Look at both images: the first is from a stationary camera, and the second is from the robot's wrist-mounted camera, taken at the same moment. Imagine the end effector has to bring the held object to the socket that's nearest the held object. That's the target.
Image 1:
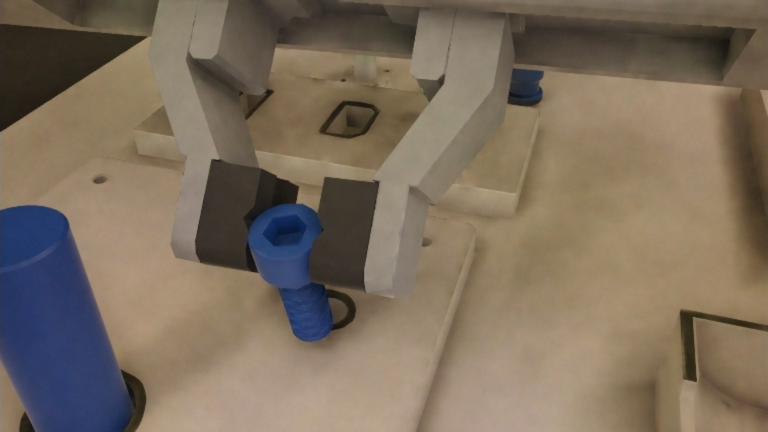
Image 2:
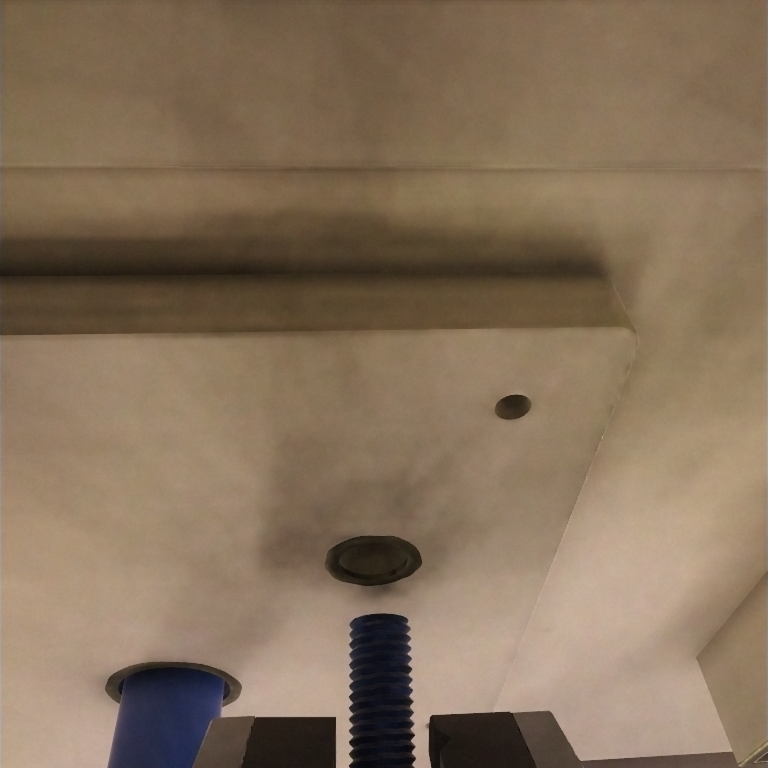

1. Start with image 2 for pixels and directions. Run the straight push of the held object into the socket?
Not yet. Tilt the held object's tail end 2° right and 11° towards the camera, pivoting on its leading end. Move the held object 8.7 mm towards the camera. Then push it straight in.
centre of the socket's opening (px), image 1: [326, 309]
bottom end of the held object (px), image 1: [313, 325]
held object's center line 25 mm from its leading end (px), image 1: [288, 242]
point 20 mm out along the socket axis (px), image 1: [320, 234]
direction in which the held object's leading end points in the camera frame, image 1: [0.09, 0.68, 0.72]
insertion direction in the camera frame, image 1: [0.01, 0.81, 0.59]
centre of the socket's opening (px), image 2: [373, 561]
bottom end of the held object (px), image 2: [379, 621]
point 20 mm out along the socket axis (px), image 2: [383, 723]
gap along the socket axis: 4.0 mm
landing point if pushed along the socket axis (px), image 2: [378, 594]
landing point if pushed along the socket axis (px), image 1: [314, 340]
